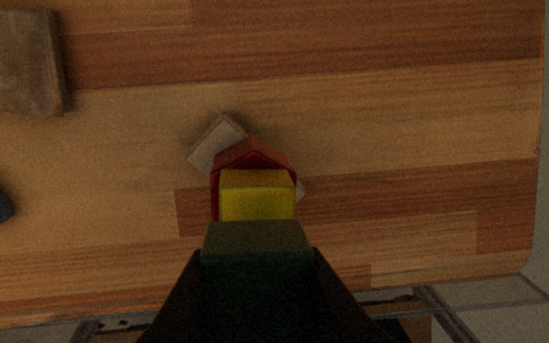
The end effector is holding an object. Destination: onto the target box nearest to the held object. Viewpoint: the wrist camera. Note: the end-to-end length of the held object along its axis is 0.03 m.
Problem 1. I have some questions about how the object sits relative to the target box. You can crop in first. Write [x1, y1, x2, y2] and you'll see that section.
[160, 123, 380, 343]
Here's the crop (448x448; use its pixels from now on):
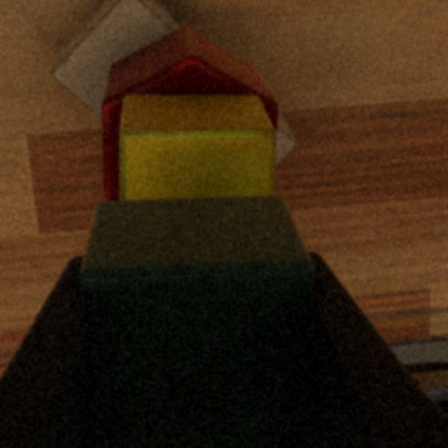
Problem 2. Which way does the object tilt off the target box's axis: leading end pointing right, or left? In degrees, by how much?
0 degrees
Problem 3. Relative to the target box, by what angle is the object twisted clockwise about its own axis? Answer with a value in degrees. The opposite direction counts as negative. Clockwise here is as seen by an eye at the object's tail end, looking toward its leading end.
-2
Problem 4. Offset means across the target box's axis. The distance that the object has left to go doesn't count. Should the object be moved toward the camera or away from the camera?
toward the camera
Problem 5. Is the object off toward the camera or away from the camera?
away from the camera
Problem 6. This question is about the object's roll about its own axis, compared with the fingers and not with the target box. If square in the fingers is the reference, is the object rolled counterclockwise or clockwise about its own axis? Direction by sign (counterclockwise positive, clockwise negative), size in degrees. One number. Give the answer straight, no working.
1
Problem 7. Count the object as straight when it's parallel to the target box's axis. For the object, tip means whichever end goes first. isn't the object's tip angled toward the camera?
no
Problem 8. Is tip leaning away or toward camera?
away
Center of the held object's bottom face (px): [192, 284]
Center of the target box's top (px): [198, 208]
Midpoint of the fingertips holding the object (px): [186, 269]
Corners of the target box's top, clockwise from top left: [120, 131], [279, 132], [272, 280], [120, 281]
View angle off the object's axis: 22 degrees
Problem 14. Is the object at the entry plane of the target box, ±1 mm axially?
No
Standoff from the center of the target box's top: 27.8 mm
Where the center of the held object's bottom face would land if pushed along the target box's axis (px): [185, 219]
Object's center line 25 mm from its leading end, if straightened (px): [201, 366]
